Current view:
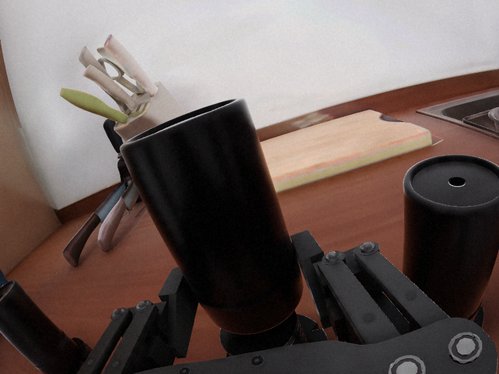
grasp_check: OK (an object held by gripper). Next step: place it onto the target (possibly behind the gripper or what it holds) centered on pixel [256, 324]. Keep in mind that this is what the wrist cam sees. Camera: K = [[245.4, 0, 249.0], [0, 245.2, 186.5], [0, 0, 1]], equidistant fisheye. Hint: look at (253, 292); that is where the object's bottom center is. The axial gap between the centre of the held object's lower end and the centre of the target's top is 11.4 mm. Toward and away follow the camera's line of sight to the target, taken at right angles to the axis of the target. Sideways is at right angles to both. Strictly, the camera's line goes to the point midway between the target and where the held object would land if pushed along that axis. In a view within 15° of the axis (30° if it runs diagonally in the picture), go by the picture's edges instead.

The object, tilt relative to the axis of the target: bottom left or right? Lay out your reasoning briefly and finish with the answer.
Bottom at (253, 292)
50 mm back along its center line: (209, 191)
If it were straight, that would be at (203, 191)
The difference has a component of 4.1 px right
At about 3.04 px/mm, that's 4.1 / 3.04 = 1.3 mm
Its top leans asin(1.3 / 50) = 1° that way, so its bottom points left
Answer: Left
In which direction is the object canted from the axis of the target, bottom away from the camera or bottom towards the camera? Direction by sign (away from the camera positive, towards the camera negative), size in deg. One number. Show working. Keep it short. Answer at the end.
If it were straight, the object would be seen about 46° from end-on
It's seen about 43° from end-on
Its top leans 46 - 43 = 3° towards the camera, so its bottom points away from the camera
Answer: 3
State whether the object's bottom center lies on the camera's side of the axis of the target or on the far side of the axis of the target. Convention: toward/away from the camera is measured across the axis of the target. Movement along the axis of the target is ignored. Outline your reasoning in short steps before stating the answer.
Bottom at (253, 292), target at (256, 324)
Gap along the axis ≈ 11.4 mm
Pushed straight on, it lands at (261, 307)
Its miss has a component of 12.3 px away from the camera
Scale that way ≈ 1.64 px/mm
Offset = 12.3 / 1.64 = 7.5 mm
Answer: Far side
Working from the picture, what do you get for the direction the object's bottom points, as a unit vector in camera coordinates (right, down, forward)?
[0.29, 0.87, 0.40]
